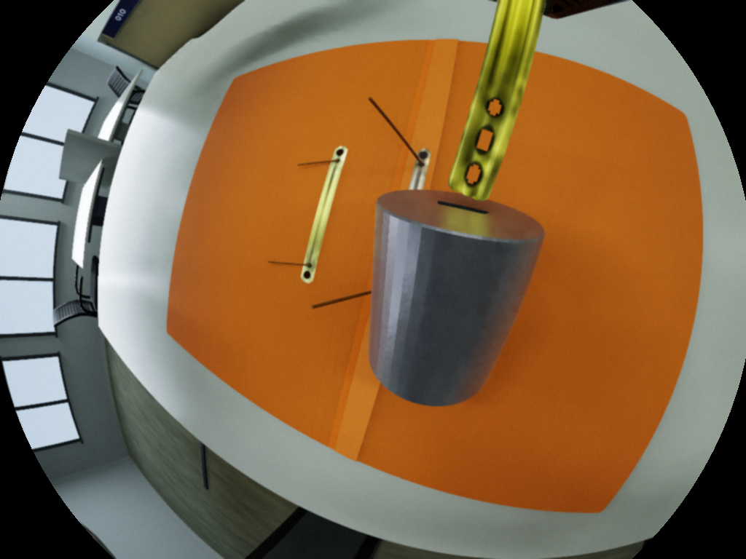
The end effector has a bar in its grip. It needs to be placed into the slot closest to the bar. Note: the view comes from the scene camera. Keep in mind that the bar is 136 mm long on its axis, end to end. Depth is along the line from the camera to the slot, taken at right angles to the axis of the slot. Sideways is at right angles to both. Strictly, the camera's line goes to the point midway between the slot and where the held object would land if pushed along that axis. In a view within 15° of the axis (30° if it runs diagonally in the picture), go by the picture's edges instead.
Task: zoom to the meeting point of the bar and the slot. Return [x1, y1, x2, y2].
[320, 40, 580, 300]
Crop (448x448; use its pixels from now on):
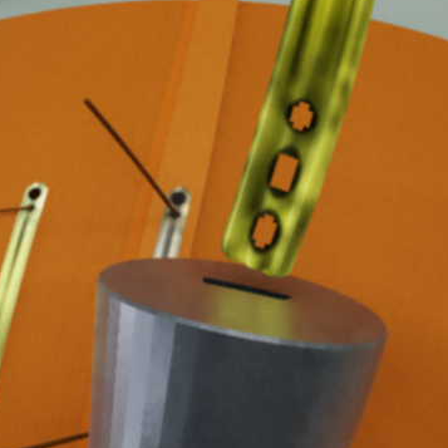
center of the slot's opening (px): (245, 288)
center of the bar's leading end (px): (251, 267)
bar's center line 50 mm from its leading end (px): (330, 8)
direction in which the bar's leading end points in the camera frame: [-0.21, 0.79, 0.57]
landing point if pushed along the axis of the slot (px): (248, 286)
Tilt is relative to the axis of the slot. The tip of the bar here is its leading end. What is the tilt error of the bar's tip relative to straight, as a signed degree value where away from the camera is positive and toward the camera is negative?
+2°
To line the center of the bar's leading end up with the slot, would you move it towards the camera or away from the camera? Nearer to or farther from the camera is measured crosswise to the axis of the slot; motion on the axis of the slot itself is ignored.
towards
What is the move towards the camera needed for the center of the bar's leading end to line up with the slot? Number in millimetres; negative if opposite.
+2
